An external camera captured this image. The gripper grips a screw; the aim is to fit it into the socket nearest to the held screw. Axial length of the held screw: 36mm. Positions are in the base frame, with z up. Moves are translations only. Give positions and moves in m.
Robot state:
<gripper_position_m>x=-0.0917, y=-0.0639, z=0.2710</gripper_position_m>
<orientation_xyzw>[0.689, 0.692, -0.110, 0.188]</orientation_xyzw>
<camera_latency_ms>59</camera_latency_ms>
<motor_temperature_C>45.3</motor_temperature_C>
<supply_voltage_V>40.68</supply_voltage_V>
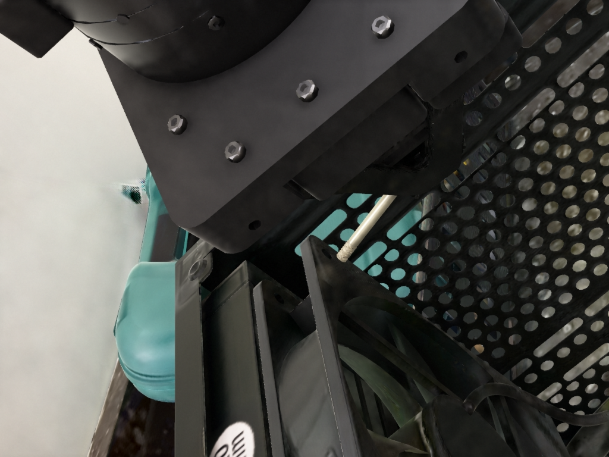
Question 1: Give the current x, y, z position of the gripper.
x=-0.0917, y=-0.0639, z=0.2710
